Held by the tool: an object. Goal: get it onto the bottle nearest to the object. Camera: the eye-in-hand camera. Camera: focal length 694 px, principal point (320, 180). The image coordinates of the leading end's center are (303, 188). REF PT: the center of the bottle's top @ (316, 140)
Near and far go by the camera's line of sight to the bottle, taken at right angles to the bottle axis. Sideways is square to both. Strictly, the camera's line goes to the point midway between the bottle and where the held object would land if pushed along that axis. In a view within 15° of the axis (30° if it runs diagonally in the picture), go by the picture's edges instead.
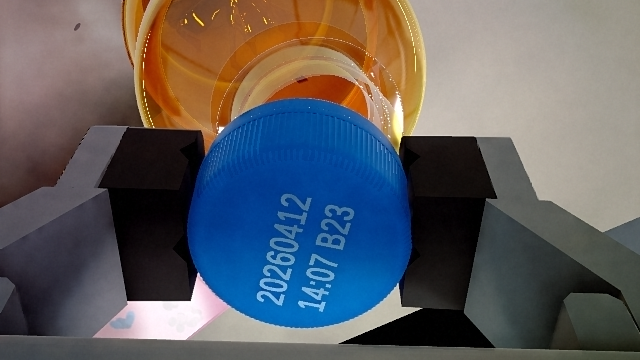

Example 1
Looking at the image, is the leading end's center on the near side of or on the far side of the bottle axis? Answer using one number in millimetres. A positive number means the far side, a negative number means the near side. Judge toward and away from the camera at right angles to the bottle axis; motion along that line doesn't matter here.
-2.2

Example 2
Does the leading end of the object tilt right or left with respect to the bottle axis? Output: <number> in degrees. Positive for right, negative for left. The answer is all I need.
14

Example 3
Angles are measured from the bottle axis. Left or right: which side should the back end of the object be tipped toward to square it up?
Right

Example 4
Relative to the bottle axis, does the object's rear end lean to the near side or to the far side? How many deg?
0°

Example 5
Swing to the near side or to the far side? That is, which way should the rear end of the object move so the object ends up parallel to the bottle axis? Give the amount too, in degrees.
0°

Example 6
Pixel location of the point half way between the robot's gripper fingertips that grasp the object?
(301, 169)

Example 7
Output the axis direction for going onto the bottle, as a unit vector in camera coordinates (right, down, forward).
[-0.21, -0.43, 0.88]

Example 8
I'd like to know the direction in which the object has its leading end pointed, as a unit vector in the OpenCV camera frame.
[0.02, -0.52, 0.85]

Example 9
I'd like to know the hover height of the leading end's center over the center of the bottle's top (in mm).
16.8 mm
